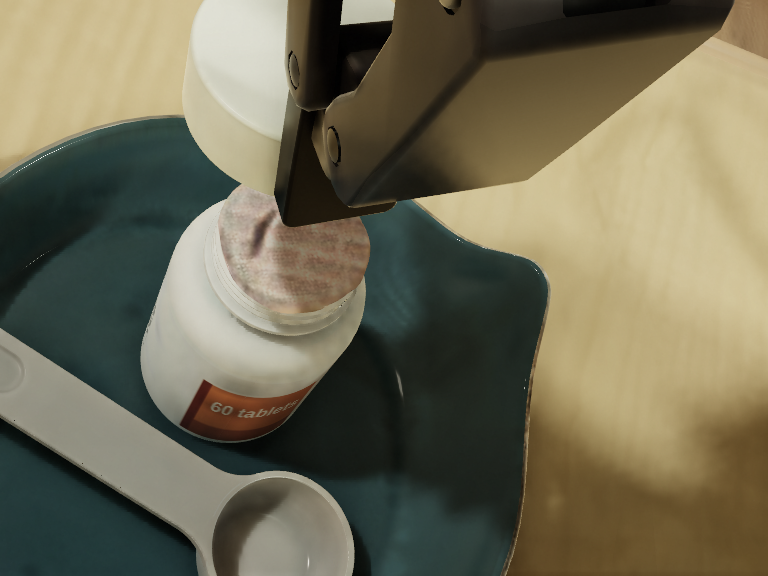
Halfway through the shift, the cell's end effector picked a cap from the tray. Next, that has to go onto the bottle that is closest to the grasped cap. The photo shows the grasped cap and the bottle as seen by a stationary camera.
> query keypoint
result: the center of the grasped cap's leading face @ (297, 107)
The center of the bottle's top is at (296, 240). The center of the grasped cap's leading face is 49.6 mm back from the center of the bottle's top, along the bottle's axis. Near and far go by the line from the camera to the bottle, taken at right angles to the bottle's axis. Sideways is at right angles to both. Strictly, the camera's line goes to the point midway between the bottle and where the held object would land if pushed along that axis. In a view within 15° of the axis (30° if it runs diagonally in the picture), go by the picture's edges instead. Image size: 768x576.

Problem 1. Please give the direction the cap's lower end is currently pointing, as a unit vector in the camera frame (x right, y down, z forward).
[-0.23, 0.50, 0.84]
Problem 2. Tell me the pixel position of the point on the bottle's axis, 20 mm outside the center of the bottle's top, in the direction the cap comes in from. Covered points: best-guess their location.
(319, 200)
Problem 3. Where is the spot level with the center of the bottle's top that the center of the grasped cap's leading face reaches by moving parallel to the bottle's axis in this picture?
(244, 222)
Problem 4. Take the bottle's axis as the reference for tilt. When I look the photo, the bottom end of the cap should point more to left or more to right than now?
left
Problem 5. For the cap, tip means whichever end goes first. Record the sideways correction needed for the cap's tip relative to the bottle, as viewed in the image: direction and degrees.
Left, 7°
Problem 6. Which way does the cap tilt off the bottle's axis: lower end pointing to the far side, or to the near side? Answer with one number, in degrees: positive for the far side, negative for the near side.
-4
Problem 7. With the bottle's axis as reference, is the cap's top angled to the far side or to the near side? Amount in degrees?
far side, 4 degrees
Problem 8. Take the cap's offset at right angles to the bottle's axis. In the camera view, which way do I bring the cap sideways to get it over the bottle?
To the right
